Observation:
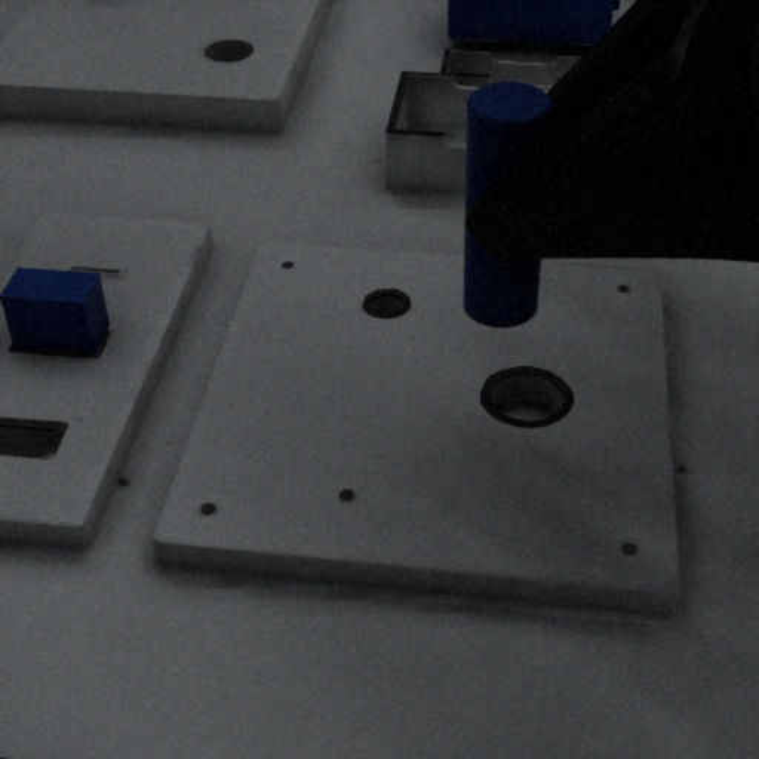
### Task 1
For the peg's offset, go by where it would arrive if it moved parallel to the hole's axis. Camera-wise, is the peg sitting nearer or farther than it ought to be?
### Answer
nearer
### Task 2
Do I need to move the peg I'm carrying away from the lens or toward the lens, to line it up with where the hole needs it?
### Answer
I need to move it away from the lens.
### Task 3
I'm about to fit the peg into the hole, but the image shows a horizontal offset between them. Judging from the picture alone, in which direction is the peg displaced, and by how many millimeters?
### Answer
Left, 7.5 mm.
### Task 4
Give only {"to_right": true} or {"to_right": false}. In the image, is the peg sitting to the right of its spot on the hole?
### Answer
{"to_right": false}
